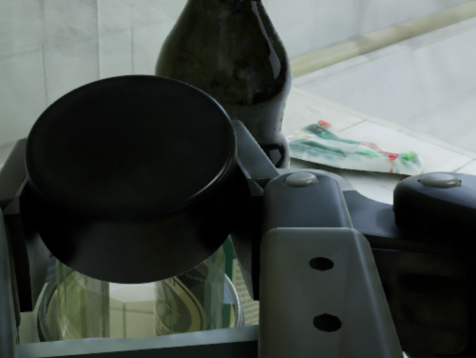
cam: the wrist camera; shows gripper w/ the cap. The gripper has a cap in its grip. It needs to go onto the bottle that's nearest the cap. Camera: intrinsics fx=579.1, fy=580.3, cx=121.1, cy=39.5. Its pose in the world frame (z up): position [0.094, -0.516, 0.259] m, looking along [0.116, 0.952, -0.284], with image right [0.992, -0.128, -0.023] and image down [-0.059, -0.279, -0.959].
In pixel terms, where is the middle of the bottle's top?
(139, 246)
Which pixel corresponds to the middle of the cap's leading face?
(135, 195)
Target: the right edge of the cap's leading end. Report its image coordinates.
(237, 189)
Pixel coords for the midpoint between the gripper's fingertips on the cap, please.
(134, 170)
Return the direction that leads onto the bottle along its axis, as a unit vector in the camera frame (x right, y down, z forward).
[0.02, 0.96, 0.28]
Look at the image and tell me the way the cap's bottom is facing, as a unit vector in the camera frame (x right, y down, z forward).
[0.08, 0.85, 0.53]
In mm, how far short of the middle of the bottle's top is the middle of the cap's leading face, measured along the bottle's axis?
12.0 mm
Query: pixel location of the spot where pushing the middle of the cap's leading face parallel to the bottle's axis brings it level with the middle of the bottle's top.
(136, 246)
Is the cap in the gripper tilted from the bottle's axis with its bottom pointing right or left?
Right
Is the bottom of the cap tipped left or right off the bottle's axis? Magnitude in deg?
Right, 3°
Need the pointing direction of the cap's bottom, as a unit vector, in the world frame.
[0.09, 0.25, -0.96]
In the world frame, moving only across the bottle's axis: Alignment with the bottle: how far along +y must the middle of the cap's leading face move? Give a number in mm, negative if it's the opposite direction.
-0.2
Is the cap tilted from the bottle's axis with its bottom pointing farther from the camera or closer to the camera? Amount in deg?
Farther, 15°
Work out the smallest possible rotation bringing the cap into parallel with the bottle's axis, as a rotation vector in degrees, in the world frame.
[-15, 5, 0]
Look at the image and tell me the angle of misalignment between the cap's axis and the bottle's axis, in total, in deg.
16°
